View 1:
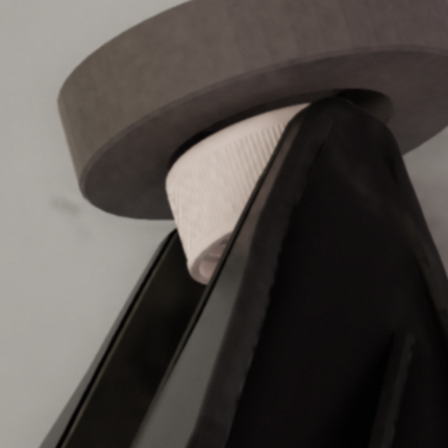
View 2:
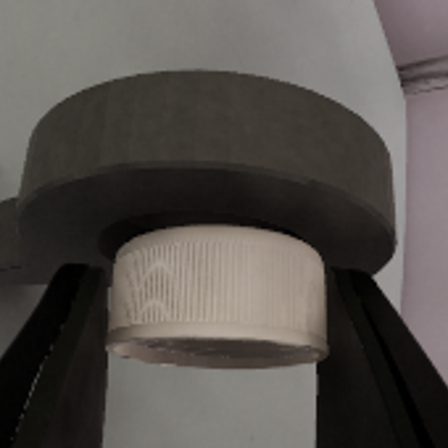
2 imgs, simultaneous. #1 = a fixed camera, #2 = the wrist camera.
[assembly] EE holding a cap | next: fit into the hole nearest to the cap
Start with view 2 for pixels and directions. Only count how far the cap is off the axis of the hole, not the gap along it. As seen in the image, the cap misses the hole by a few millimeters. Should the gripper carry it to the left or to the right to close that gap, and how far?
To the left, 2.3 mm
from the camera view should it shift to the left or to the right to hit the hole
to the left
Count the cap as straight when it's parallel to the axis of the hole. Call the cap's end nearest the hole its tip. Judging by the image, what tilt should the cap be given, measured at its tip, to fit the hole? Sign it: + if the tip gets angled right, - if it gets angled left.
2°
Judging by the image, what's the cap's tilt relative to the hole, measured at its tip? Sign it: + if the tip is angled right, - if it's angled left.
-2°
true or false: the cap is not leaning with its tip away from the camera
true
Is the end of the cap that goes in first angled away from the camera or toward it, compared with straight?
toward
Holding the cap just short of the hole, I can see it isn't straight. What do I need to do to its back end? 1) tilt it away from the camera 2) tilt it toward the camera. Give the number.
2
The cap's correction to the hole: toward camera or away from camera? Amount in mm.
Away from camera, 4.6 mm.
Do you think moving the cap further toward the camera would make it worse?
Yes
